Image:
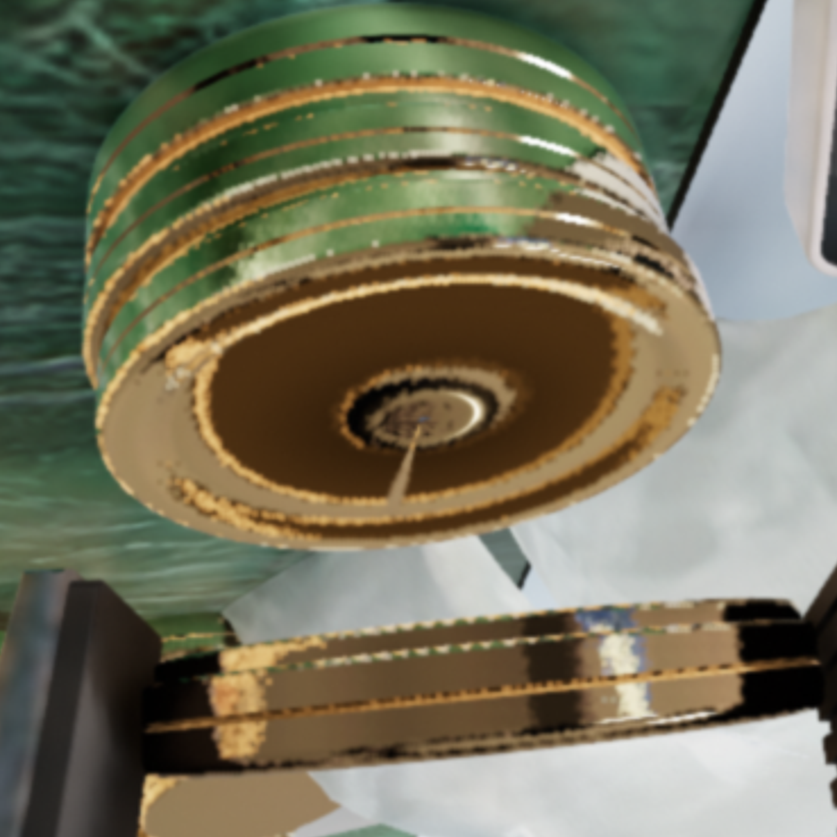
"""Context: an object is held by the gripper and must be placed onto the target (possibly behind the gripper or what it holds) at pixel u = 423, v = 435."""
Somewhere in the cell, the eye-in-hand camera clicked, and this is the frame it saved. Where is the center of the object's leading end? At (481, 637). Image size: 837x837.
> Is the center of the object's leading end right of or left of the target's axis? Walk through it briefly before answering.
Leading end at (481, 637), target at (423, 435)
Gap along the axis ≈ 23.3 mm
Pushed straight on, it lands at (452, 455)
Its miss has a component of 25.2 px right
Scale that way ≈ 8.19 px/mm
Offset = 25.2 / 8.19 = 3.1 mm
=> right

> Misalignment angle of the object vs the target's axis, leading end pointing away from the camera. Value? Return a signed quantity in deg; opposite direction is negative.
-13

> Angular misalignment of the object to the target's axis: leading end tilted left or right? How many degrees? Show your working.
Leading end at (481, 637)
10 mm back along its center line: (489, 729)
If it were straight, that would be at (495, 727)
The difference has a component of 6.3 px left
At about 9.06 px/mm, that's 6.3 / 9.06 = 0.7 mm
Its tail end leans asin(0.7 / 10) = 4° that way, so its leading end points right
=> right, 4°

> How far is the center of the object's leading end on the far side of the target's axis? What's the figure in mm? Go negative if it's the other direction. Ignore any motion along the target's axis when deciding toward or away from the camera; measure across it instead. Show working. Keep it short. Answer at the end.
Leading end at (481, 637), target at (423, 435)
Gap along the axis ≈ 23.3 mm
Pushed straight on, it lands at (452, 455)
Its miss has a component of 23.9 px away from the camera
Scale that way ≈ 3.59 px/mm
Offset = 23.9 / 3.59 = 6.7 mm
=> 6.7

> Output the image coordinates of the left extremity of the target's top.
(112, 484)

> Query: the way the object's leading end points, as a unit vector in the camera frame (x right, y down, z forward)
[-0.10, -0.95, 0.31]
